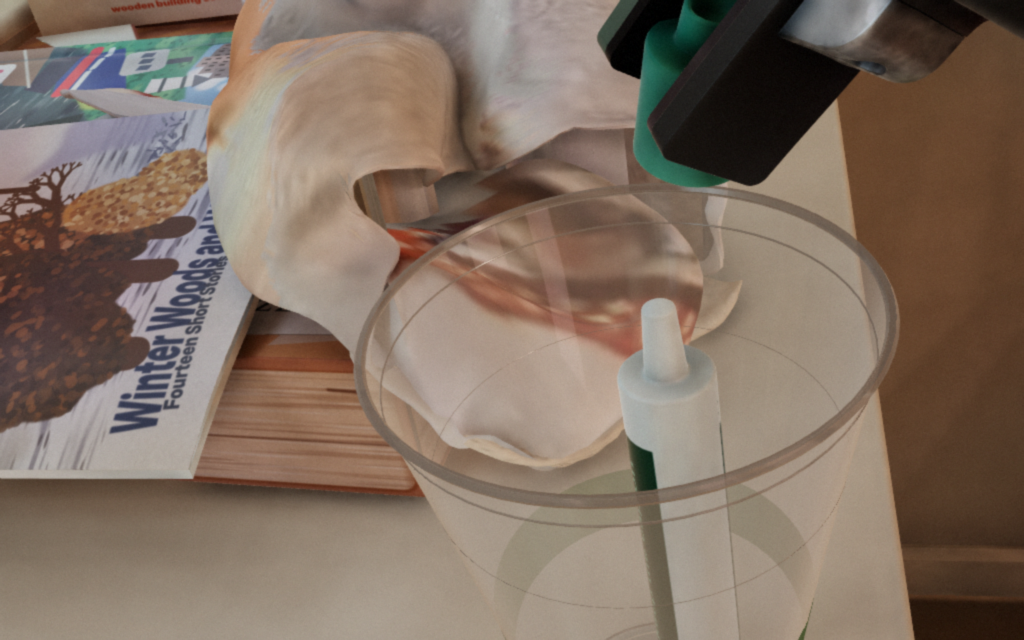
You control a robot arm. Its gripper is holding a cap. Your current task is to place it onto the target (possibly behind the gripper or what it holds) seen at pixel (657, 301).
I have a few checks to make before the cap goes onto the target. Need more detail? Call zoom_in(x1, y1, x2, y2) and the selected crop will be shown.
zoom_in(510, 0, 990, 480)
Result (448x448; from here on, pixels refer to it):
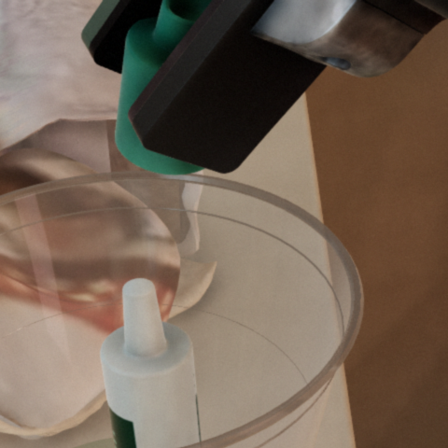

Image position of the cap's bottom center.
(166, 145)

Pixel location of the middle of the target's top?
(137, 281)

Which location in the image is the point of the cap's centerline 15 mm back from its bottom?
(181, 73)

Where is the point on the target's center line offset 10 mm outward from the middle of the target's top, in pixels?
(133, 235)

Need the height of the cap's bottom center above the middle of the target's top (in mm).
25.0 mm

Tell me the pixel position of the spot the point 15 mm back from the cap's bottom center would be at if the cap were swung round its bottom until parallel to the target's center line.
(160, 65)

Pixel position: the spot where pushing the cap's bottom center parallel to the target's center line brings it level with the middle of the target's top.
(176, 263)

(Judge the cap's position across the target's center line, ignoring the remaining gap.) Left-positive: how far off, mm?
-7.4 mm

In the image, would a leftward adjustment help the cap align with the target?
Yes

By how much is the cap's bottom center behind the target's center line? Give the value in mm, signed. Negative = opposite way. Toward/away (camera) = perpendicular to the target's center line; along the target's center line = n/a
4.7

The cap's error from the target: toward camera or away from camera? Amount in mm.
Away from camera, 4.7 mm.

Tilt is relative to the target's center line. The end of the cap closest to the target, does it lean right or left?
It leans left.

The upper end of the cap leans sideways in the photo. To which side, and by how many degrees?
Right, 12°

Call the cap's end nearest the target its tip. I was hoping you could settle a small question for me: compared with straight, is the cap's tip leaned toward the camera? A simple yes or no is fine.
No

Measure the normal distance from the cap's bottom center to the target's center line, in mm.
8.8 mm
